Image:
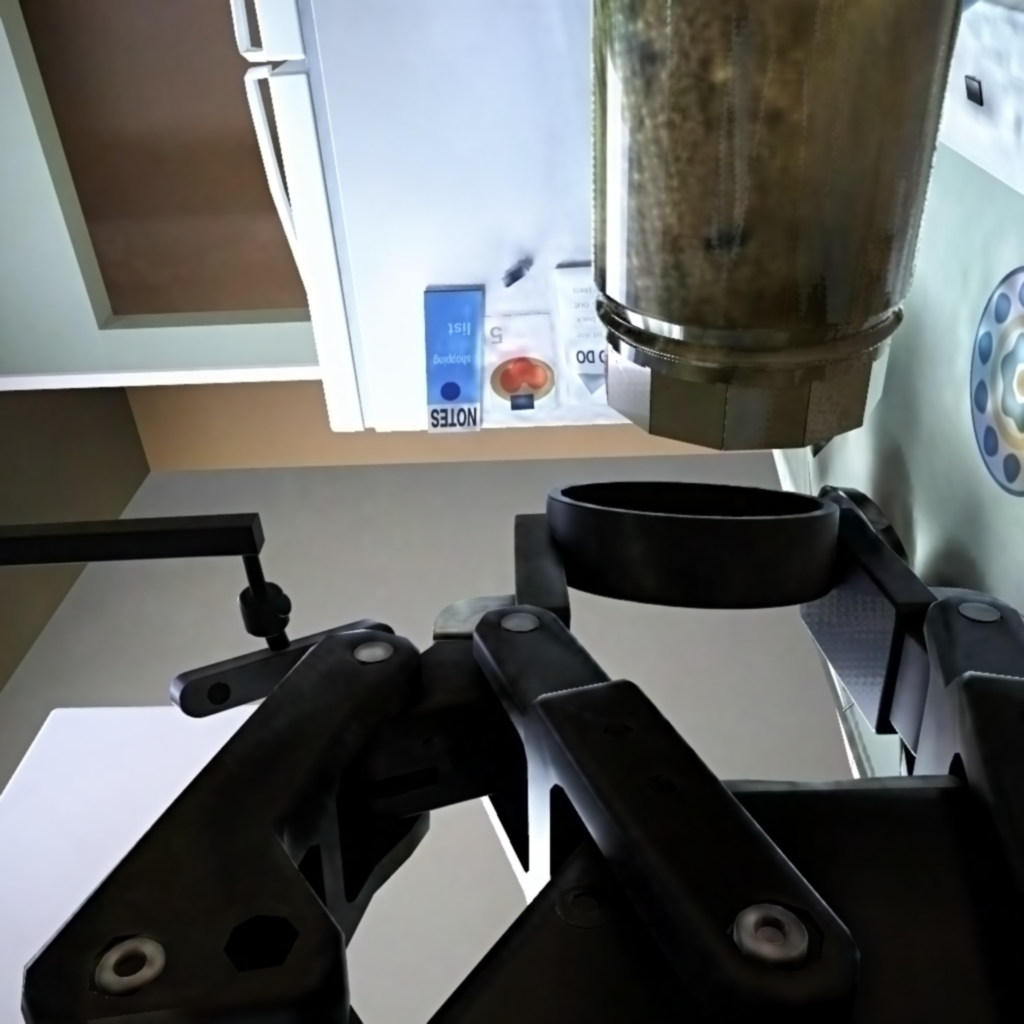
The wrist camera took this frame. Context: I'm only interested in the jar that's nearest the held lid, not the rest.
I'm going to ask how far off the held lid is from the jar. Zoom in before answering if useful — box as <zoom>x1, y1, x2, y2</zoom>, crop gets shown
<zoom>390, 190, 980, 780</zoom>
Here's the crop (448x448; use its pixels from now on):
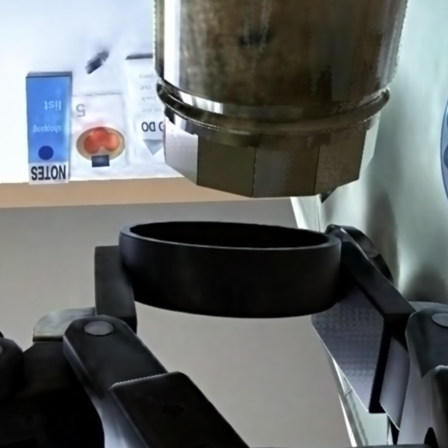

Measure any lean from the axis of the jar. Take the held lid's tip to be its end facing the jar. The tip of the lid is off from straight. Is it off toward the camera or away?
away

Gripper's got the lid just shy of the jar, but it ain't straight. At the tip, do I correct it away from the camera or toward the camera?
Toward

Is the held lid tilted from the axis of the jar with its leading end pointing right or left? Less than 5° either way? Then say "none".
none

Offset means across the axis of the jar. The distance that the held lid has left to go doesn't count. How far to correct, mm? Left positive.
-6 mm

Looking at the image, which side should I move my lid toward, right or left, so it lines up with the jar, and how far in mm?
Right, 6 mm

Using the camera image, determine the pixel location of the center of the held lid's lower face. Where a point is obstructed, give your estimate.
(227, 233)

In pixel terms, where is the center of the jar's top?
(263, 147)

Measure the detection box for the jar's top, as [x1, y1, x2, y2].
[162, 107, 370, 197]

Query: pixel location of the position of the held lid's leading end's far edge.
(230, 221)

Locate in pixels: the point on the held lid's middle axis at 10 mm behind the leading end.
(224, 277)

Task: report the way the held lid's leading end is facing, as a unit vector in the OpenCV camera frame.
[0.03, -0.99, -0.15]

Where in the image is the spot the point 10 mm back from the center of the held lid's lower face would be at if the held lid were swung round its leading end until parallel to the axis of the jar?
(225, 270)

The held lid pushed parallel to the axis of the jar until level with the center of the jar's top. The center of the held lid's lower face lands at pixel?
(231, 147)
